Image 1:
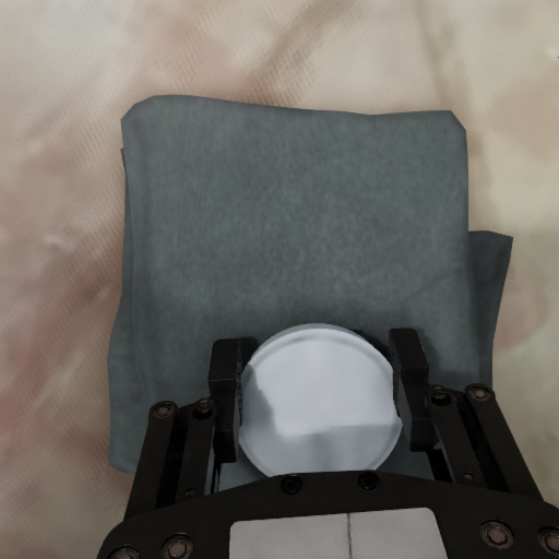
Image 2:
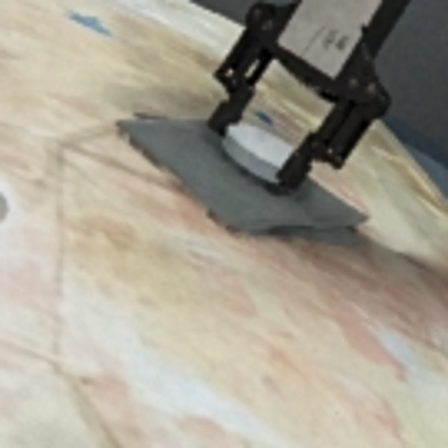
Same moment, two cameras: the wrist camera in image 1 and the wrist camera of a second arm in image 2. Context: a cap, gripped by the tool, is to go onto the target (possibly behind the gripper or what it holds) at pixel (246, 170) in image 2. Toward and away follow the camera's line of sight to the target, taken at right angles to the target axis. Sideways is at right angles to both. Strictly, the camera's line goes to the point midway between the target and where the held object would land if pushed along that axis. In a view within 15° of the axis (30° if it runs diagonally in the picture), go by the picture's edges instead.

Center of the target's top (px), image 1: (304, 343)
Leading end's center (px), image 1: (315, 399)
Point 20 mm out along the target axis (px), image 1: (307, 368)
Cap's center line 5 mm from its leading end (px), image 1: (317, 405)
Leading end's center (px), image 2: (261, 161)
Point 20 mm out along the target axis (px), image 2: (261, 139)
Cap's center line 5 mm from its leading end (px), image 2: (265, 154)
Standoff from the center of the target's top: 4 mm
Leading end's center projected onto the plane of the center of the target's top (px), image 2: (258, 167)
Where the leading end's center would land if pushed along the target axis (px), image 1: (315, 393)
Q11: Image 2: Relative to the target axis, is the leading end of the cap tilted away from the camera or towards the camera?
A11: Away
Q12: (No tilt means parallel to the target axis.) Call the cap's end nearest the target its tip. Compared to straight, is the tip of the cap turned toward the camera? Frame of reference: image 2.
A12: No
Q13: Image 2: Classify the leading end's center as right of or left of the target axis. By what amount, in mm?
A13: Right, 5 mm
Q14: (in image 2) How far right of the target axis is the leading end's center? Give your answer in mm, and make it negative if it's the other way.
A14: 5
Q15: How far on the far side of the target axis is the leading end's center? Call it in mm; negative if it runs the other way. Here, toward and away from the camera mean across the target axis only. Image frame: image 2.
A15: 16
